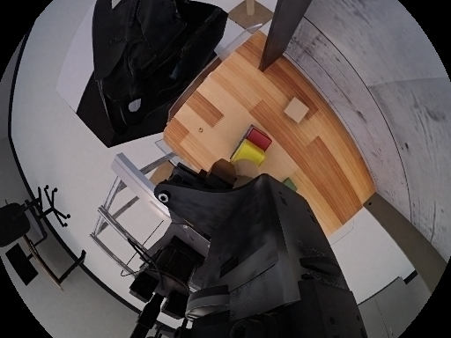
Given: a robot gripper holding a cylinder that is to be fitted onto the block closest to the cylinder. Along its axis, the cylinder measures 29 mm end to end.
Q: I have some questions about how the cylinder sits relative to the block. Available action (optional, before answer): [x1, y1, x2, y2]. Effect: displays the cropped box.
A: [200, 110, 300, 210]
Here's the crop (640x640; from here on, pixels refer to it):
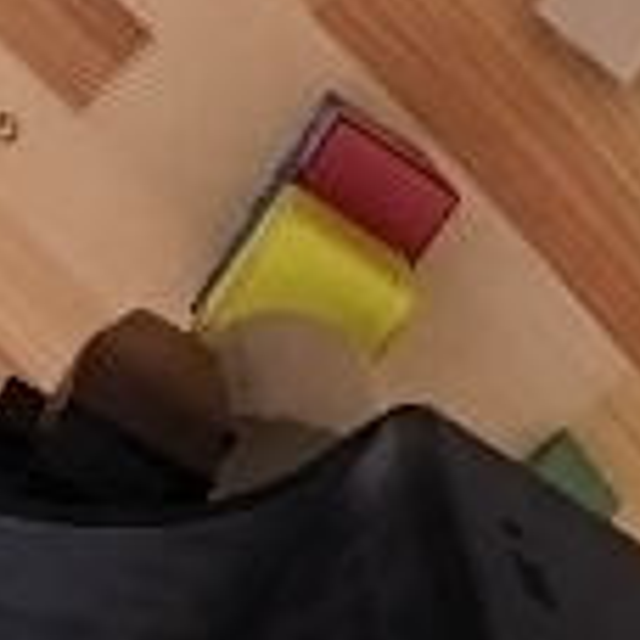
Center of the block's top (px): (307, 320)
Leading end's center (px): (282, 400)
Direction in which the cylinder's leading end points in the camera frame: [0.13, -0.47, 0.87]
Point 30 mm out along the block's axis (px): (301, 376)

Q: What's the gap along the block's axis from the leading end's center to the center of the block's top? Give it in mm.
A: Hard to tell from this far: roughly 28 to 47 mm. A closer look would help.
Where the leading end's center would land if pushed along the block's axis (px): (291, 334)

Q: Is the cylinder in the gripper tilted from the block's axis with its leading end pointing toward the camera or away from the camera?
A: Toward

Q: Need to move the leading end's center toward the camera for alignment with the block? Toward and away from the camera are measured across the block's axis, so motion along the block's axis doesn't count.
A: Yes
